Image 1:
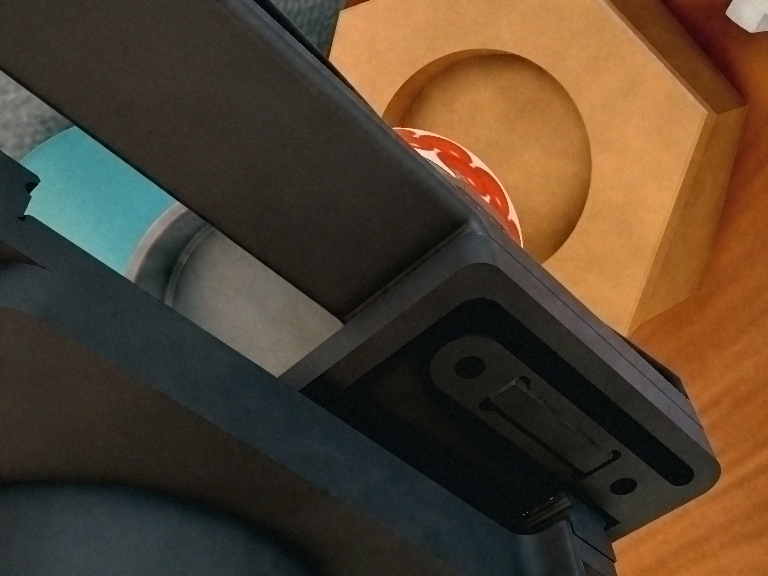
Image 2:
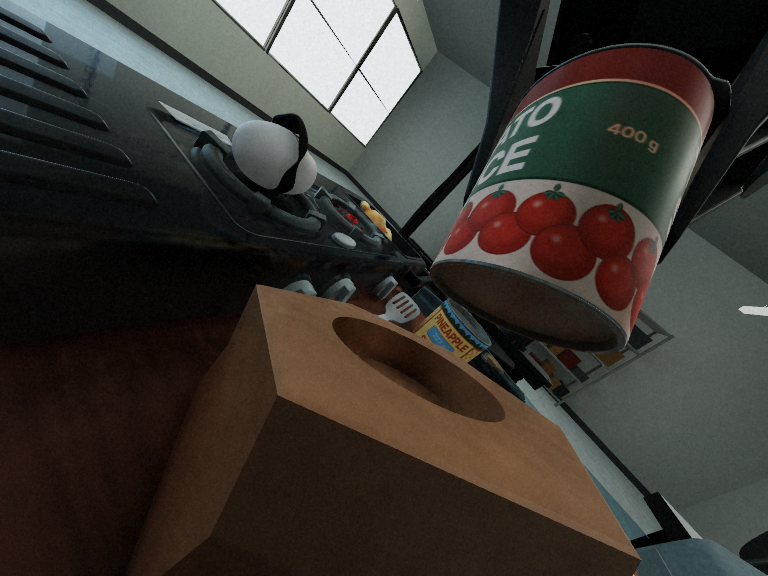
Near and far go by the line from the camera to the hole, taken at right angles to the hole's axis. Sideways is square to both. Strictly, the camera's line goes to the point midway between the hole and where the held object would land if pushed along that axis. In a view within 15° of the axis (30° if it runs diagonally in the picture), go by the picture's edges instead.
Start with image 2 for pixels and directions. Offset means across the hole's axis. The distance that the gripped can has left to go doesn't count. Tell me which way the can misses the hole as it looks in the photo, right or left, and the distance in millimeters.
Right, 21.5 millimeters
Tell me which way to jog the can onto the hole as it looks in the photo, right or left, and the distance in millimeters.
Left, 21.5 millimeters
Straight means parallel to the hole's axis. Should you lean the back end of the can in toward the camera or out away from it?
toward
